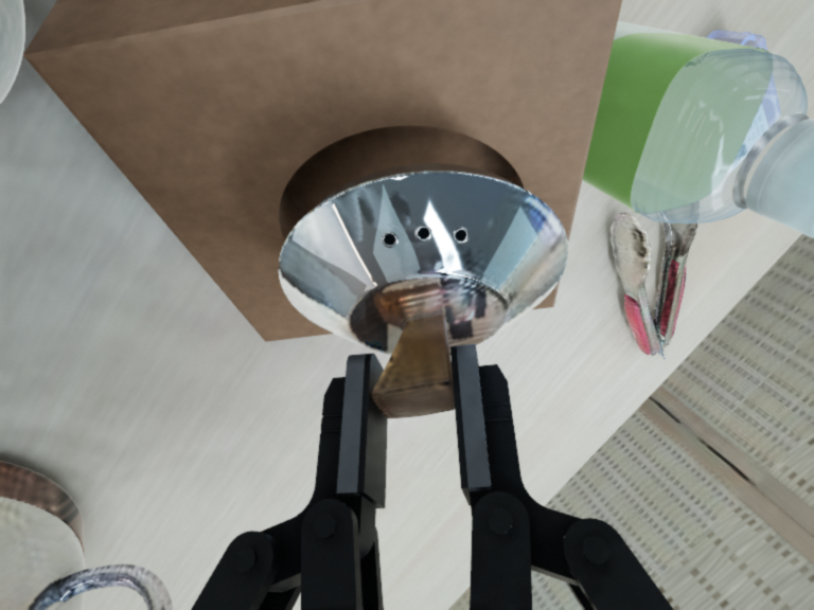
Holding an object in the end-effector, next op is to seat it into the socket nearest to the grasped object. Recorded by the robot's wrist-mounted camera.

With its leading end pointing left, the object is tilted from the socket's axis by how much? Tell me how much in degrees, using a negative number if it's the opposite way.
0
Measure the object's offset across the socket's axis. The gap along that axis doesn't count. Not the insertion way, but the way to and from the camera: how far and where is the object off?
12.7 mm too close to the camera
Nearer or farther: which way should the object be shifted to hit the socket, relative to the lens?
Farther
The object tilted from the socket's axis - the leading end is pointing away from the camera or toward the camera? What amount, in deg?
0 degrees
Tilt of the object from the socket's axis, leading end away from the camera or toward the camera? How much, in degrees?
0 degrees
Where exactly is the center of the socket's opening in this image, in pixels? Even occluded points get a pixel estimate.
(403, 227)
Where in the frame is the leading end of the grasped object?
(421, 259)
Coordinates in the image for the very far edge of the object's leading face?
(425, 320)
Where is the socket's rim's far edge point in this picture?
(410, 294)
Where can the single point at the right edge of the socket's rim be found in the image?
(525, 217)
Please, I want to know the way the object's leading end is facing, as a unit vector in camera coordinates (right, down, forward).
[-0.06, -0.84, 0.53]
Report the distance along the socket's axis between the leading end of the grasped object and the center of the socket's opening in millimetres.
23.4 mm
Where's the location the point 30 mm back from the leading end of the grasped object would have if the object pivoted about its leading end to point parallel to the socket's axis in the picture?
(430, 352)
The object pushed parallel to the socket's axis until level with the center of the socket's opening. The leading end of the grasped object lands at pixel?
(416, 199)
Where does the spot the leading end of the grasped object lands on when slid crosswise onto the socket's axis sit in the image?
(408, 285)
